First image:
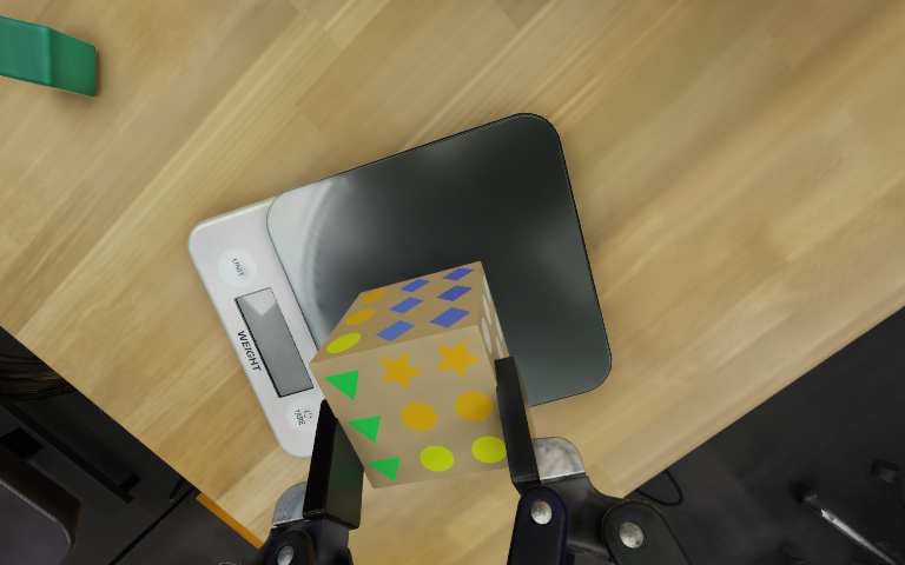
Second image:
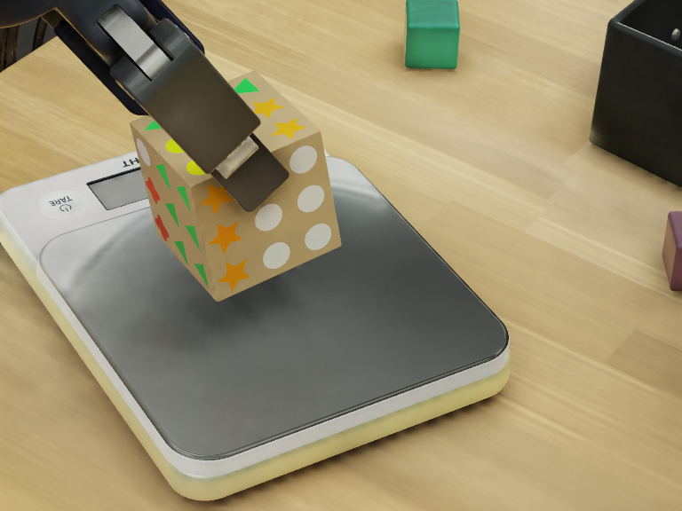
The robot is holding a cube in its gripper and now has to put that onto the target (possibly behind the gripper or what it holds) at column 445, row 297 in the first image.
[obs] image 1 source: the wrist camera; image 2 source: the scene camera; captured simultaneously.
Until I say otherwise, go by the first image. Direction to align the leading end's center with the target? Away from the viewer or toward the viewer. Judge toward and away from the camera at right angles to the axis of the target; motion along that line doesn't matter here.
toward
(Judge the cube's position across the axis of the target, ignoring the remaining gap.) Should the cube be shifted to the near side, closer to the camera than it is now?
Yes
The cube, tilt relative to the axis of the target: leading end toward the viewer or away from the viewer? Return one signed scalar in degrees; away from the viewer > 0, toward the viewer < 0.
-9.8
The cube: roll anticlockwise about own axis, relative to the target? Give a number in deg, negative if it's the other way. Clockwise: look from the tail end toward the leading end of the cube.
-0.5
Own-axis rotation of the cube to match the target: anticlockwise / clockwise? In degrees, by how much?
anticlockwise, 0.5°
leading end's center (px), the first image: (438, 331)
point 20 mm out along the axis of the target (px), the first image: (443, 308)
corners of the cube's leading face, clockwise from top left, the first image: (360, 292), (480, 260), (513, 368), (403, 391)
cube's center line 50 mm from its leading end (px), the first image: (421, 405)
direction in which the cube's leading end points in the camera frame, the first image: [0.08, -0.39, 0.92]
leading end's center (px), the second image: (248, 240)
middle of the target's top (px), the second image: (269, 293)
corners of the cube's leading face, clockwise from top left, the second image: (157, 235), (277, 182), (342, 246), (217, 303)
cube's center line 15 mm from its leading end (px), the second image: (241, 210)
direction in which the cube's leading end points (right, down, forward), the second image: [0.14, 0.79, 0.60]
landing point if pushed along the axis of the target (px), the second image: (248, 292)
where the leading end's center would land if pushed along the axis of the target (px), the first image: (441, 313)
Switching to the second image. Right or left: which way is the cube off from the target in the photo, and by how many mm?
Left, 8.7 mm
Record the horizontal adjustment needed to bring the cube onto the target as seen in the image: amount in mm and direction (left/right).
8.7 mm right
